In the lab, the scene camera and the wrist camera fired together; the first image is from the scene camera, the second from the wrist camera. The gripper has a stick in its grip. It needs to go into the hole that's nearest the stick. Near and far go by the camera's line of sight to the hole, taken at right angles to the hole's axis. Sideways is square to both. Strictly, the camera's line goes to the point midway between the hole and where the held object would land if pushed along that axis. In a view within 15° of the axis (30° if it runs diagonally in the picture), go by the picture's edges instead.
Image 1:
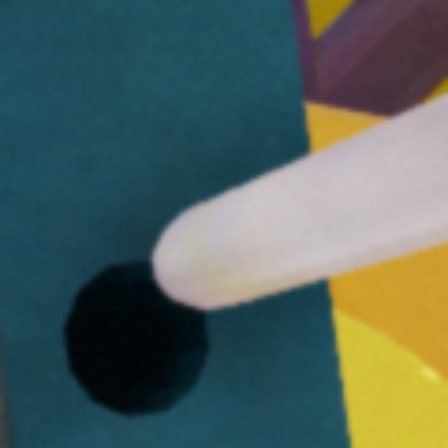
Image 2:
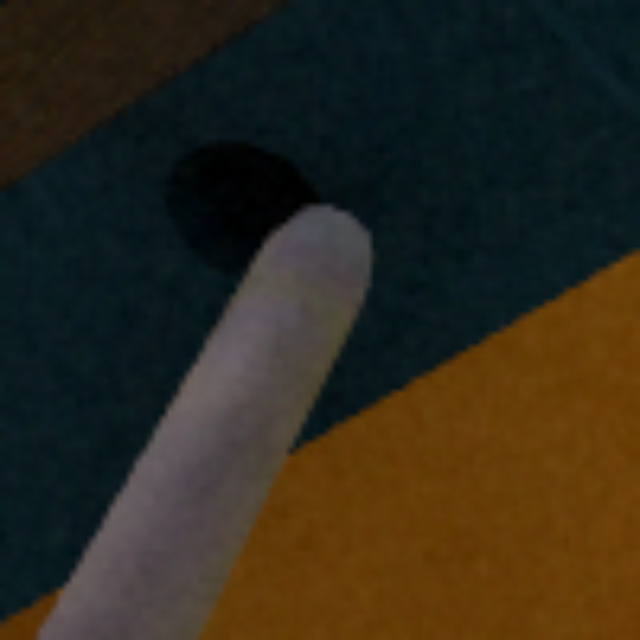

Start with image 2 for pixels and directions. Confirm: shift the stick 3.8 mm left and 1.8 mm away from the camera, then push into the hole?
No. Tilt the stick's tail end 5.4° away from the camera, pivoting on its leading end. Then make that move, and push it straight in.
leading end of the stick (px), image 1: [184, 266]
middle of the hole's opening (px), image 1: [137, 338]
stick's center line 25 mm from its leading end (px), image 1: [393, 189]
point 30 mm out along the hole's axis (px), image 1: [424, 318]
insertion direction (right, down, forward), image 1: [-0.47, 0.02, 0.88]
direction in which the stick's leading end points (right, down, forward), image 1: [-0.42, 0.10, 0.90]
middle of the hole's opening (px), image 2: [246, 213]
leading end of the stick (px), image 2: [334, 235]
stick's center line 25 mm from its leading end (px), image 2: [166, 549]
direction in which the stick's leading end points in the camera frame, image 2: [0.34, -0.40, 0.85]
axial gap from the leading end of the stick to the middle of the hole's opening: 0.5 mm
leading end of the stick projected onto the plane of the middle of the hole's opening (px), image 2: [337, 228]
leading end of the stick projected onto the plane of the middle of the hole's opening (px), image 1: [180, 267]

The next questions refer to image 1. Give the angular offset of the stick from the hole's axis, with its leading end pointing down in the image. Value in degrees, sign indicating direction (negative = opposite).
4.9

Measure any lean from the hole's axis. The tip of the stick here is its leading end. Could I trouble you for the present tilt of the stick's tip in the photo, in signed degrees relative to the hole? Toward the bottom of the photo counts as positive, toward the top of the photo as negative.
+4.9°
